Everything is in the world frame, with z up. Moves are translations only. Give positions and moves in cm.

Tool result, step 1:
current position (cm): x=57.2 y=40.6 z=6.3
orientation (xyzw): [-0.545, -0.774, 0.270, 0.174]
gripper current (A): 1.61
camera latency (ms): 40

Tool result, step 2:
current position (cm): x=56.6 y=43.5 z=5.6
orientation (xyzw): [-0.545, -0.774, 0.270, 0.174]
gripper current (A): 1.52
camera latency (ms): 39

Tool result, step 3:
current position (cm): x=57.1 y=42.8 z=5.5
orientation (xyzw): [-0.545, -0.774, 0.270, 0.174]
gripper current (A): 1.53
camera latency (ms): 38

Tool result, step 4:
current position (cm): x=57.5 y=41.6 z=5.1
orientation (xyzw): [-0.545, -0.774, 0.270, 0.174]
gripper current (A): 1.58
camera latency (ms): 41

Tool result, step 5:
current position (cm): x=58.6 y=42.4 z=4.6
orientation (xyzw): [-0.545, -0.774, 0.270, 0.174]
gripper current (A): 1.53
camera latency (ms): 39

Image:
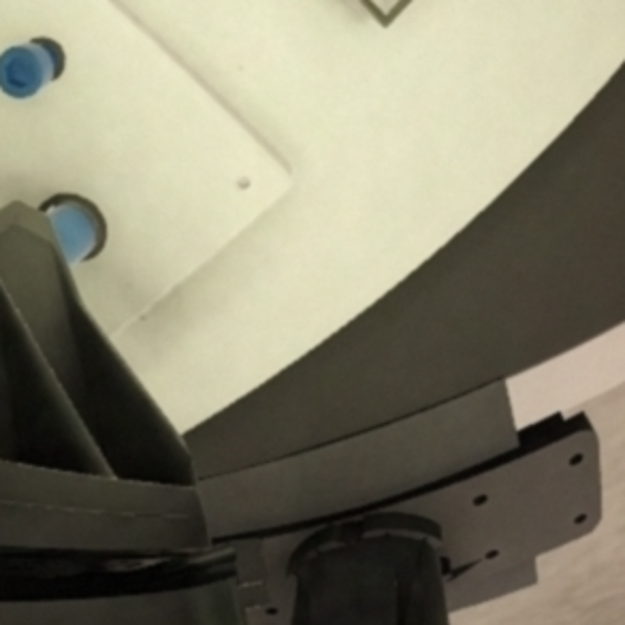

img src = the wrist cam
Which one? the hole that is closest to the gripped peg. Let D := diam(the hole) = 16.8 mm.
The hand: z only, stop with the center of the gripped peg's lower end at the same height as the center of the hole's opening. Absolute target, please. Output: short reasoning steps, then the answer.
Now at x=58.6 y=42.4 z=4.6
Move by x=0.0 y=0.0 z=-0.5
x: 58.6 + 0.0 = 58.6
y: 42.4 + 0.0 = 42.4
z: 4.6 - 0.5 = 4.1
So: x=58.6 y=42.4 z=4.1
